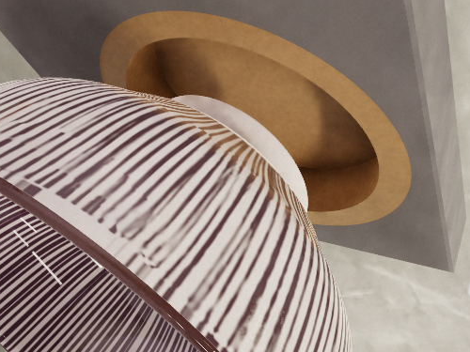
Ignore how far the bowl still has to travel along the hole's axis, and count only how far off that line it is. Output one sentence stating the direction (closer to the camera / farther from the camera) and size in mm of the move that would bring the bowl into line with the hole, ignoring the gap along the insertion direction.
Move it 1 mm closer to the camera.
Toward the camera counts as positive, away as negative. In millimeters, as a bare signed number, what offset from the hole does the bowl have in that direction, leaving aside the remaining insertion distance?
-1
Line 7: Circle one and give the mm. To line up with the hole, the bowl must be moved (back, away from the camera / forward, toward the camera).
Forward, toward the camera, 1 mm
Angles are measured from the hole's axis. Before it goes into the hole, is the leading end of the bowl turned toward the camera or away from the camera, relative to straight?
away
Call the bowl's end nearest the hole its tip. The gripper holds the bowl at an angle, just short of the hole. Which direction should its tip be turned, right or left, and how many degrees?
Left, 11 degrees
